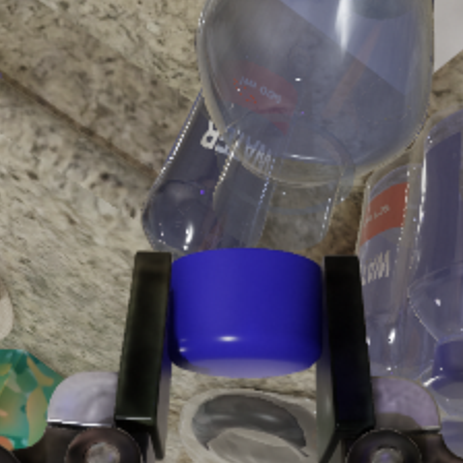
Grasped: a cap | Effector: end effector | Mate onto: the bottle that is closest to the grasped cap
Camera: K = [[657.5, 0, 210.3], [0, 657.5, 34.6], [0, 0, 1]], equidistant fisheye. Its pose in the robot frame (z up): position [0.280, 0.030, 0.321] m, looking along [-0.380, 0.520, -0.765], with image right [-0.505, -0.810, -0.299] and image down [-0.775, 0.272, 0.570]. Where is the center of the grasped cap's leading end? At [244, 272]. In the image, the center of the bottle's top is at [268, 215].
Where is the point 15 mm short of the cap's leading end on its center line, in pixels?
[243, 344]
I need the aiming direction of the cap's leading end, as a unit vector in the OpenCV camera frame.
[0.04, -0.78, 0.62]
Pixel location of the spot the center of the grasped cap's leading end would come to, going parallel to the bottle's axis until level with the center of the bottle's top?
[260, 225]
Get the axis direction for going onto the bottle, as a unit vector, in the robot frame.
[0.00, 0.00, -1.00]
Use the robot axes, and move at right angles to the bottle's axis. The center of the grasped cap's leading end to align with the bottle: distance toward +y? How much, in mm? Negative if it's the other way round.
-3
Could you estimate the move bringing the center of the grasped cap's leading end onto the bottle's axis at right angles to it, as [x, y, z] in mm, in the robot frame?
[2.6, -3.3, 0.0]
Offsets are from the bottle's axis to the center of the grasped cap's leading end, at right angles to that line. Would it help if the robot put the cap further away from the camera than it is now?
No
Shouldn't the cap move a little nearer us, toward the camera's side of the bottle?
Yes
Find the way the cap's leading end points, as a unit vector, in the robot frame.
[0.35, 0.08, -0.93]
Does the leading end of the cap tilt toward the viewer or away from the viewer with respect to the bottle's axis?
toward
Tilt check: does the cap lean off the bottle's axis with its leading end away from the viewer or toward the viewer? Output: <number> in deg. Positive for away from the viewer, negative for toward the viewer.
-13
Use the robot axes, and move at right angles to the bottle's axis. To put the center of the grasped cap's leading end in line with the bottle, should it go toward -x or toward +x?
+x
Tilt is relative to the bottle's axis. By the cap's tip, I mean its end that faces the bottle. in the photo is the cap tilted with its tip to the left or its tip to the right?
left
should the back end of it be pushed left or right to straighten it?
left
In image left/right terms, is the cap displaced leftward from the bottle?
Yes
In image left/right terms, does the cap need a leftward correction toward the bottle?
No
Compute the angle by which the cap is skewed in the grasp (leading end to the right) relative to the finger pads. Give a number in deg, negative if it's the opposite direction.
0
